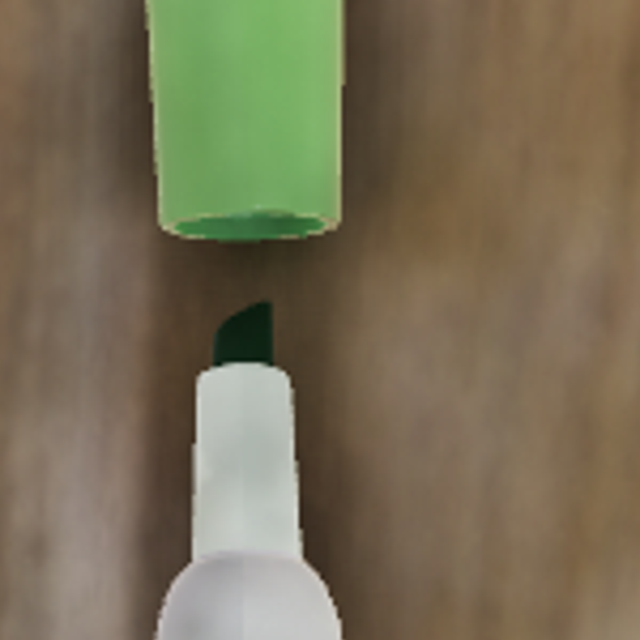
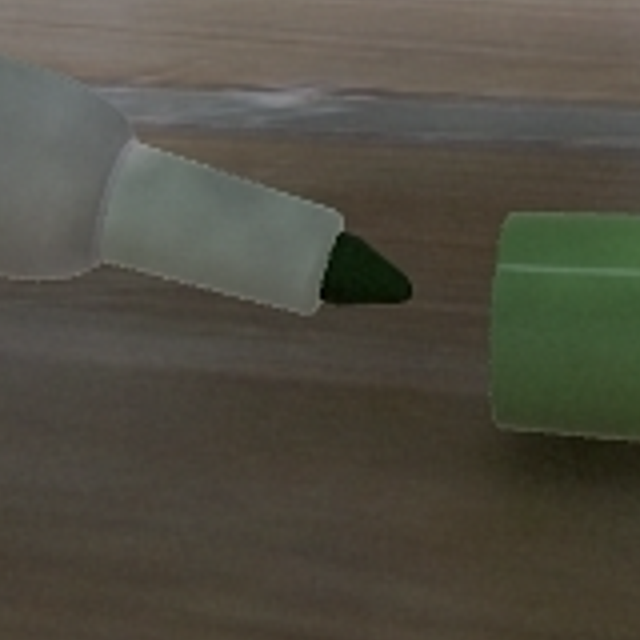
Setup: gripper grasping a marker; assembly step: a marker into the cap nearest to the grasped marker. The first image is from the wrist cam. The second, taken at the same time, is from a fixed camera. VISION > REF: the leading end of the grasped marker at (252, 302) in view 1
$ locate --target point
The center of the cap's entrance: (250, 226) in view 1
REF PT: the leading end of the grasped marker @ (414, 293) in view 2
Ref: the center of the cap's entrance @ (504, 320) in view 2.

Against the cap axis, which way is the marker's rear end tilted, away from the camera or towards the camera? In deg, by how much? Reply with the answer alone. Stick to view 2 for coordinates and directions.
towards, 4°
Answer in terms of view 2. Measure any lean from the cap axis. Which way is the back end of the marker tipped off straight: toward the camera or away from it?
The back end is tipped toward the camera.
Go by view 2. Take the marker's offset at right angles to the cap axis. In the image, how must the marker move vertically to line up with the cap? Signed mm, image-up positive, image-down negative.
-1.6 mm
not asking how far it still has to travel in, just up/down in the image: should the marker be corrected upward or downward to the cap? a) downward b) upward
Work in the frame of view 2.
a
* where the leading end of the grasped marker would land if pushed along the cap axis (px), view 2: (504, 297)
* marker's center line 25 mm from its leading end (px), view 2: (92, 196)
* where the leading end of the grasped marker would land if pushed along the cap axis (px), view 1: (250, 223)
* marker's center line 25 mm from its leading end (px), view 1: (258, 586)
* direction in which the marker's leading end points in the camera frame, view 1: [-0.02, -0.99, 0.10]
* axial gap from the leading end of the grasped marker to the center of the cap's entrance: 6.6 mm
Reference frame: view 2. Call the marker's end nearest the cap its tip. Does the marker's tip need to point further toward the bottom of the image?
No
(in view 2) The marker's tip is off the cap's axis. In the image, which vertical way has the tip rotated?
Down
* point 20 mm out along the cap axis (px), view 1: (256, 460)
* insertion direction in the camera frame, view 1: [-0.02, -0.99, -0.15]
